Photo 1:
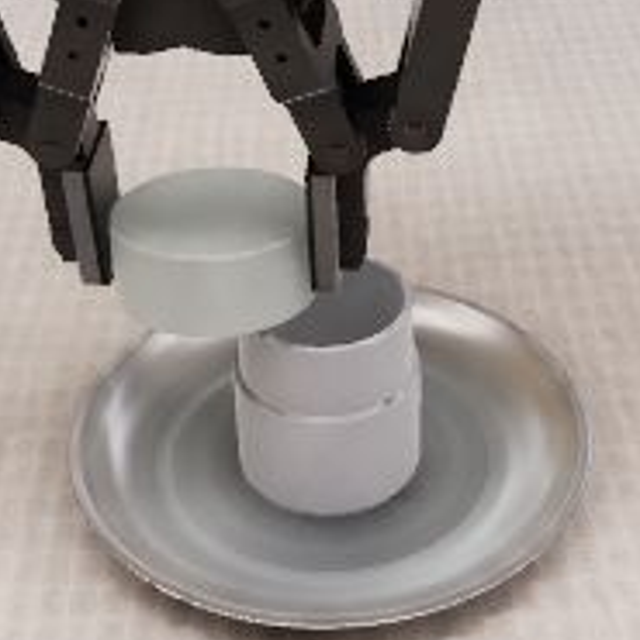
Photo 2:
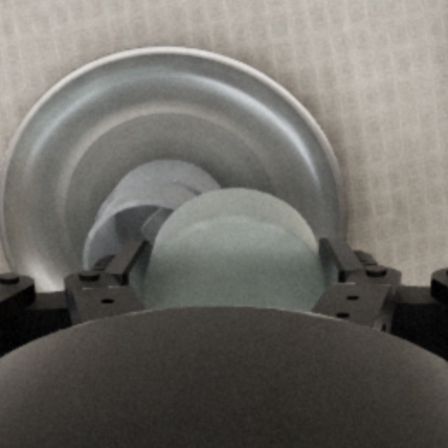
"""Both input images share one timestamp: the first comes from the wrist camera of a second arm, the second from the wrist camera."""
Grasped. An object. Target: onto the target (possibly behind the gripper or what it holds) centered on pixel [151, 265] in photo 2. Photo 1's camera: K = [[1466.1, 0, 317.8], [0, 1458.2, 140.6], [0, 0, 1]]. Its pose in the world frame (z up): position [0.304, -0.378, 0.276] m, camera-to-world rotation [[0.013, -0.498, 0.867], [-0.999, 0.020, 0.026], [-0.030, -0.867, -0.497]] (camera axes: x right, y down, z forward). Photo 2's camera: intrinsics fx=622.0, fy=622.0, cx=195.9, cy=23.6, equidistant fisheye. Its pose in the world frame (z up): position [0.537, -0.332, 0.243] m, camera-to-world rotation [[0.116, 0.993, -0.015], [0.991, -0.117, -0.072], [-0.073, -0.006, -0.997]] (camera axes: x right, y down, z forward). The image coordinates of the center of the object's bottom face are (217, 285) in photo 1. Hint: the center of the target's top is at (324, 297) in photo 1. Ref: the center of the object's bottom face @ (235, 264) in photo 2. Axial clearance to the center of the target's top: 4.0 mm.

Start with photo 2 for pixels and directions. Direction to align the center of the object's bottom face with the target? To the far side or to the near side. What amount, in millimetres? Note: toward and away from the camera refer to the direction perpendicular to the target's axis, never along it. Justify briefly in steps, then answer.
Photo 2: leading end at (235, 264), target at (151, 265)
Photo 1: leading end at (217, 285), target at (324, 297)
Let g be the gap along the axis, d the offset away from photo 2's camera, and s the offset to the right in photo 2
s ≈ 25.7 mm
In photo 2 it looks -9.6 mm out along the axis: 0.4 g + 0.91 d - 0.15 s = -9.6
In photo 1 it looks 3.8 mm out along the axis: 0.81 g + 0.55 d + 0.2 s = 3.8
Solving: g = 3.8 mm, d = -8.0 mm
=> 8.0 mm to the far side
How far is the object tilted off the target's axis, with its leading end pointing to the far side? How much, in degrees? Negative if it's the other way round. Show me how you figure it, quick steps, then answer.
Leading end at (235, 264)
20 mm back along its center line: (234, 296)
If it were straight, that would be at (234, 289)
The difference has a component of 6.7 px to the far side
At about 3.19 px/mm, that's 6.7 / 3.19 = 2.1 mm
Its back end leans asin(2.1 / 20) = 6° that way, so its leading end points to the near side
=> -6
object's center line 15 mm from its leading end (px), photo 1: (214, 233)
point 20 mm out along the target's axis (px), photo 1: (321, 232)
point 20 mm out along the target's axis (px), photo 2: (141, 290)
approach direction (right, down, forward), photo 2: [0.07, 0.01, 1.00]
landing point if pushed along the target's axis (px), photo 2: (235, 259)
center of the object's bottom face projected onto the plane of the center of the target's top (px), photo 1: (218, 298)
